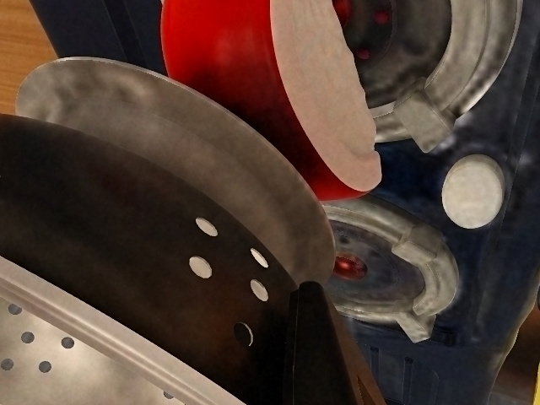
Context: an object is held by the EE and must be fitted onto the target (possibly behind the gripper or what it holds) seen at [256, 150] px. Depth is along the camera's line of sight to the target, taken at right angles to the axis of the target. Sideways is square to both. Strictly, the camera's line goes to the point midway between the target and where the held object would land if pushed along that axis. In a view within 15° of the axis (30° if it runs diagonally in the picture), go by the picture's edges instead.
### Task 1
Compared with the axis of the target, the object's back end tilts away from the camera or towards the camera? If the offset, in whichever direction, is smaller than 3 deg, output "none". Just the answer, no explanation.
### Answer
none

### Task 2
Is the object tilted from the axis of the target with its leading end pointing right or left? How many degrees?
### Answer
1 deg right

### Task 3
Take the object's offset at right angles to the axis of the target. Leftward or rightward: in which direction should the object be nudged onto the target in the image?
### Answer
Rightward

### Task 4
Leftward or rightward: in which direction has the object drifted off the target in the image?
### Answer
Leftward
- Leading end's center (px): (172, 198)
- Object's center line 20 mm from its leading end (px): (110, 294)
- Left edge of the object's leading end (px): (17, 106)
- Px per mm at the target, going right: 5.3
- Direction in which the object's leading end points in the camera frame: [0.39, -0.75, 0.53]
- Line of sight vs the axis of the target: 53 deg
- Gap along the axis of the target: 16.7 mm
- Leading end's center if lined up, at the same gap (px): (218, 218)
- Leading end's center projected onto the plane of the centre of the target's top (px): (213, 132)
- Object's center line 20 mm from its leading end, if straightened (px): (113, 295)
